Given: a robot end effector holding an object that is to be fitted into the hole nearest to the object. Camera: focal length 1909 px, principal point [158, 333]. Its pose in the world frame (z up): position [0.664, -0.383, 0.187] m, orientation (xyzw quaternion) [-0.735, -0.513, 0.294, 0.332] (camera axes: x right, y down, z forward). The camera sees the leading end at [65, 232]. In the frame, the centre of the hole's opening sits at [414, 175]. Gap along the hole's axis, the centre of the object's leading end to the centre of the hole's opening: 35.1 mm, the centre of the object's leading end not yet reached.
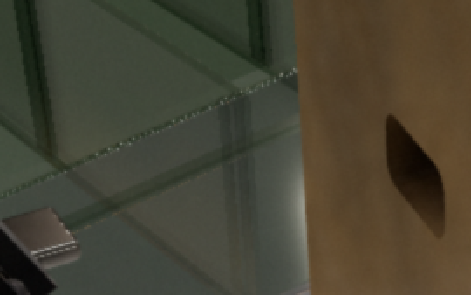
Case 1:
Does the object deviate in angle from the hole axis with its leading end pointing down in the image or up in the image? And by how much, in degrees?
2° up

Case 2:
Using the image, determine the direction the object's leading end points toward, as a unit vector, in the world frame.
[-0.13, 0.99, -0.05]

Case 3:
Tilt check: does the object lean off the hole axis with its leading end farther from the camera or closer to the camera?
Farther

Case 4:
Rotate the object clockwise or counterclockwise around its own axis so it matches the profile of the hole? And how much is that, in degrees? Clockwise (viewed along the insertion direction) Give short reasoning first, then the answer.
Across its leading end, its midline runs from [64, 221] to [66, 241]
Matched to the hole, that would run from [64, 221] to [66, 242]
So it's rolled about 1° clockwise
Answer: 1° counterclockwise

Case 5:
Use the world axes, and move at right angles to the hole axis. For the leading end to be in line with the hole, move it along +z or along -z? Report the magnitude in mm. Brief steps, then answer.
Move down in the image ≈ 3.2 mm, along [0.57, 0.00, -0.82]
Move farther from the camera ≈ -4.2 mm, along [-0.82, 0.00, -0.57]
z: 3.2 × -0.82 + -4.2 × -0.57 = -0.2 mm
Answer: 0.2 mm -z

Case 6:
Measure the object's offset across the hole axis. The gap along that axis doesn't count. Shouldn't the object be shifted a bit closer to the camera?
Yes

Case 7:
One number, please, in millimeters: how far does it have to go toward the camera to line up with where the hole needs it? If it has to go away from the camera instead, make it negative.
+4.2 mm

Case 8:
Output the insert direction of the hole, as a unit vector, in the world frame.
[0.00, 1.00, 0.00]

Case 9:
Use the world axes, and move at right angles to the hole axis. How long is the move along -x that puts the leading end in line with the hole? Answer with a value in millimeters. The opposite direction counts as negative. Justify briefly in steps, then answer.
Move down in the image ≈ 3.2 mm, along [0.57, 0.00, -0.82]
Move farther from the camera ≈ -4.2 mm, along [-0.82, 0.00, -0.57]
x: 3.2 × 0.57 + -4.2 × -0.82 = 5.3 mm
Answer: -5.3
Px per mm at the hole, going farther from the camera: 3.3
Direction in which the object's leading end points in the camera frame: [0.91, -0.28, 0.31]
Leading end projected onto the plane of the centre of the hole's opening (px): [393, 148]
